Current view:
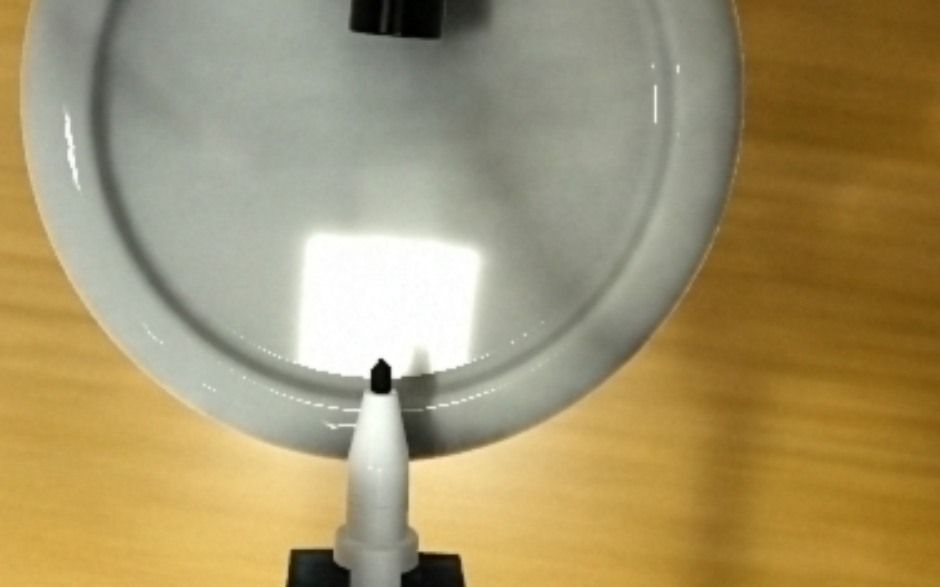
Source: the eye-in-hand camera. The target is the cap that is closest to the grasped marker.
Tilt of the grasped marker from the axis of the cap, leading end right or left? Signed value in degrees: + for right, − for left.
-4
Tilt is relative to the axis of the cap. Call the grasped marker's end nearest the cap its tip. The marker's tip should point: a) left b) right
b
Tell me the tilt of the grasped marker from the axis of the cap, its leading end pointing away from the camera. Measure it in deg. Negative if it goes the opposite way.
-2
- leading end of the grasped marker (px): (381, 356)
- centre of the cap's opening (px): (395, 35)
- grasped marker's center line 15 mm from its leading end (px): (378, 483)
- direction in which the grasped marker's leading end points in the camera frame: [0.02, -0.95, -0.32]
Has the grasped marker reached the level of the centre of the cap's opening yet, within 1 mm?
no
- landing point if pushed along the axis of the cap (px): (411, 37)
